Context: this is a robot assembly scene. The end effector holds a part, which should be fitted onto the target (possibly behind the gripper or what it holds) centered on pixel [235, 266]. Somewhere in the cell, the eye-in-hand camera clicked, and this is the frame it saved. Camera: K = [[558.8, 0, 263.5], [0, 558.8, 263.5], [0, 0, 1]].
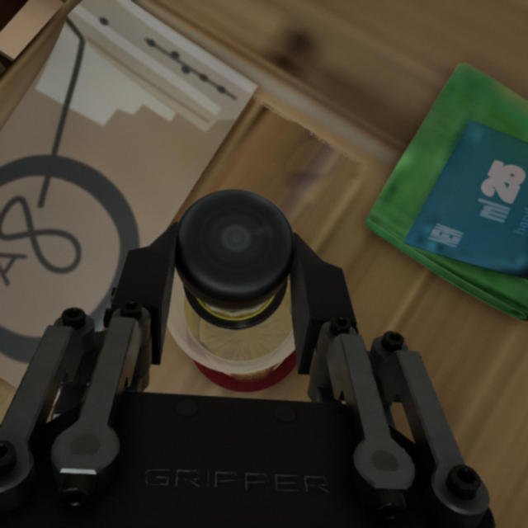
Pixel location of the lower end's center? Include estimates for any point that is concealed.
(233, 254)
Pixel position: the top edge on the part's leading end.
(233, 202)
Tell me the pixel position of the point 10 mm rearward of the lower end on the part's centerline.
(235, 242)
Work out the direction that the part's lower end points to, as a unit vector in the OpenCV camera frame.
[-0.11, 0.38, 0.92]
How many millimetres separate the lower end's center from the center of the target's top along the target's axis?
Hard to tell when looking along the axis: about 12 to 34 mm. A look from the side would help.
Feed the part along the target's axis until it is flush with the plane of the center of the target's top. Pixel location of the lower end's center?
(235, 265)
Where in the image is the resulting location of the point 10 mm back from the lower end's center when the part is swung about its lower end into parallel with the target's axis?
(232, 246)
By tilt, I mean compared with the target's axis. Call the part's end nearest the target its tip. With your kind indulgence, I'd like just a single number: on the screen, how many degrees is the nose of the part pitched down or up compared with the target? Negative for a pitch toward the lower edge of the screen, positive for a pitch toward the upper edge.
-9°
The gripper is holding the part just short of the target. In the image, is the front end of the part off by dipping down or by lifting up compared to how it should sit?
down
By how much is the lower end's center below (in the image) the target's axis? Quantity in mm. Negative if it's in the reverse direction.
-0.4
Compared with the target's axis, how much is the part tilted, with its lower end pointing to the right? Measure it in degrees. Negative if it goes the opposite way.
-6
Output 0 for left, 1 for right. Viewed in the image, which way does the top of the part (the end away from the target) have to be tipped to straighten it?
0
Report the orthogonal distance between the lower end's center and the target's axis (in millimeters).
0.4 mm
